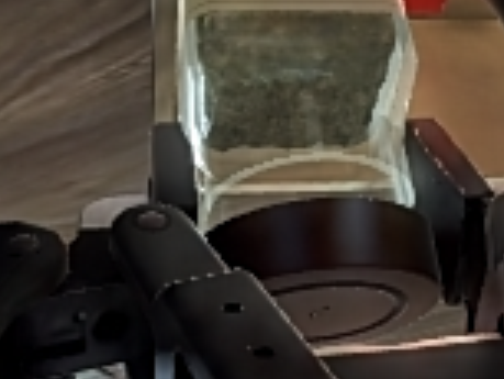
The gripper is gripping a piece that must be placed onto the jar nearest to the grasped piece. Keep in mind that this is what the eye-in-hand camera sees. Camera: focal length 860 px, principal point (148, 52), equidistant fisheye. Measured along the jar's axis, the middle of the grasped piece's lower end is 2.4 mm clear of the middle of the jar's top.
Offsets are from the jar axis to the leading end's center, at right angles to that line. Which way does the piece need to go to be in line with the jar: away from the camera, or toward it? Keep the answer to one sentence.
It needs to go toward the camera.
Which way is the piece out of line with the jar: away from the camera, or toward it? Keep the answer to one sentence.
It is out of line away from the camera.
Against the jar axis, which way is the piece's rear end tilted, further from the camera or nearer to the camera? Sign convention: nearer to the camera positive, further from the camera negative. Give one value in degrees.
-4
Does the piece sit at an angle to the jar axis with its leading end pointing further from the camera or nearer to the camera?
nearer
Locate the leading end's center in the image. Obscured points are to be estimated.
(311, 251)
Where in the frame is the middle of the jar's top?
(306, 215)
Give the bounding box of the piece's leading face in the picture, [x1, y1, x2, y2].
[190, 195, 431, 294]
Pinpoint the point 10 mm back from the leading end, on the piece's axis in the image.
(317, 302)
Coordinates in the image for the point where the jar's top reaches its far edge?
(312, 264)
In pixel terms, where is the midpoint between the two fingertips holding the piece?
(292, 157)
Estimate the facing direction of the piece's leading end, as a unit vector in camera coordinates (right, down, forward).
[-0.01, -0.80, 0.60]
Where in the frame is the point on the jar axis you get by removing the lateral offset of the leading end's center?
(307, 227)
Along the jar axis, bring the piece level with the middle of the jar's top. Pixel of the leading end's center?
(310, 239)
